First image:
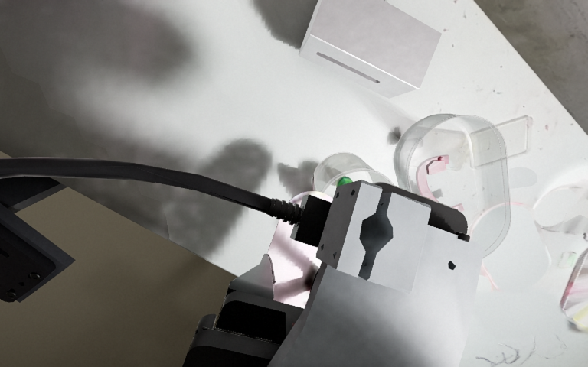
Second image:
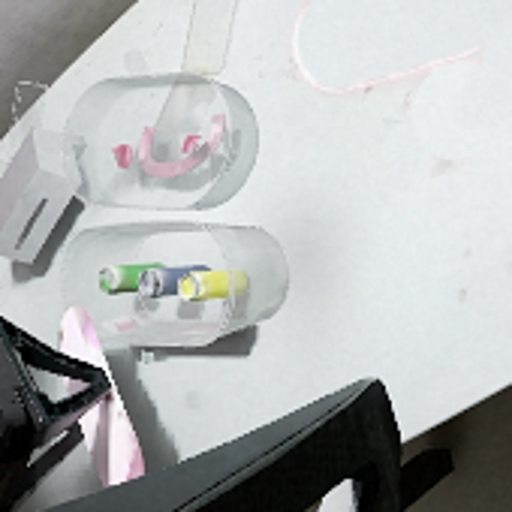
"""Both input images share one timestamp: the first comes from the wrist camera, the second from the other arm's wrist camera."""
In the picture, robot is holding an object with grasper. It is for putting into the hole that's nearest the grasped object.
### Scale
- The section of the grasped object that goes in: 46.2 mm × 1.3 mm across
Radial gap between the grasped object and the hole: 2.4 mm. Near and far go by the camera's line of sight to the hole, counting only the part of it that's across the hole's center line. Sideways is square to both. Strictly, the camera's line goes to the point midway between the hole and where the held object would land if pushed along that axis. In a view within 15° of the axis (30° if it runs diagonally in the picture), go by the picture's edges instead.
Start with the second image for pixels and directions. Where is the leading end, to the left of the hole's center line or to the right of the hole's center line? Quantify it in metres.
0.0072 m right

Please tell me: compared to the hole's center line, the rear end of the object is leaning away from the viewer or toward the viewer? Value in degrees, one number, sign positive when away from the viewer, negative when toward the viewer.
-1

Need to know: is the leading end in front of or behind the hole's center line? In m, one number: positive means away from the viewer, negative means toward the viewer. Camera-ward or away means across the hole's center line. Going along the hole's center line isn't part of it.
-0.0131

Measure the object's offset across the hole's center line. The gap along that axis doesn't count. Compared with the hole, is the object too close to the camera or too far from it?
Too close

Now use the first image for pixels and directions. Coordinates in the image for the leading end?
[322, 192]

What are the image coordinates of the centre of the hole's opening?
[348, 68]

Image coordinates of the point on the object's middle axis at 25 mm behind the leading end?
[311, 223]

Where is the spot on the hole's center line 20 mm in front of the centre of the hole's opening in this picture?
[338, 94]

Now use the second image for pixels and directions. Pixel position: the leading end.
[65, 314]

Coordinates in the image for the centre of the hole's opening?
[30, 224]

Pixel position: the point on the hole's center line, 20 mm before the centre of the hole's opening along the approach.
[35, 246]

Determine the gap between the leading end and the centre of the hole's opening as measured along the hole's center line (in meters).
0.0909

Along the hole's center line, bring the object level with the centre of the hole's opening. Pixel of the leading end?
[36, 208]

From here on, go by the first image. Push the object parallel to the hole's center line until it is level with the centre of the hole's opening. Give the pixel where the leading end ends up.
[368, 75]
